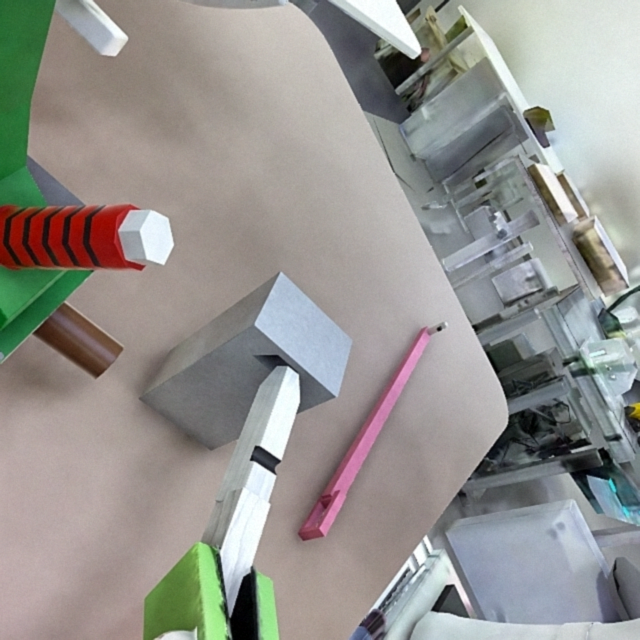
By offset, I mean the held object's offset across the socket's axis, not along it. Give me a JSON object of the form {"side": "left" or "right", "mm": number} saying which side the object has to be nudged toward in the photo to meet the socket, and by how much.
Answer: {"side": "left", "mm": 6}
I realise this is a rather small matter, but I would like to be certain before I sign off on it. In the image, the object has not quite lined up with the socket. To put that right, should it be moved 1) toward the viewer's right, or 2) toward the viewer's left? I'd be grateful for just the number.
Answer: 2
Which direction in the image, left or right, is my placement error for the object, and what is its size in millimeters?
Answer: Right, 6 mm
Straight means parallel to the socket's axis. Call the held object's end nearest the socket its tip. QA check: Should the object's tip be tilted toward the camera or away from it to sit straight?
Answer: The tip should be tilted 3.5° away from the camera.
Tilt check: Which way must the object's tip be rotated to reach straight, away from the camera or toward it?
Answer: The tip must be rotated 3.5° away from the camera.
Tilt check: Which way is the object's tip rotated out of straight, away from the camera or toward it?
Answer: The tip is rotated 3.5° toward the camera.
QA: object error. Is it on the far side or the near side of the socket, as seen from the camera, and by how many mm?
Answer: Near side, 2 mm
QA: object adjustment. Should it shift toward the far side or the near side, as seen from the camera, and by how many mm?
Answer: Far side, 2 mm
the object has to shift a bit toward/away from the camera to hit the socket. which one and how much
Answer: away, 2 mm
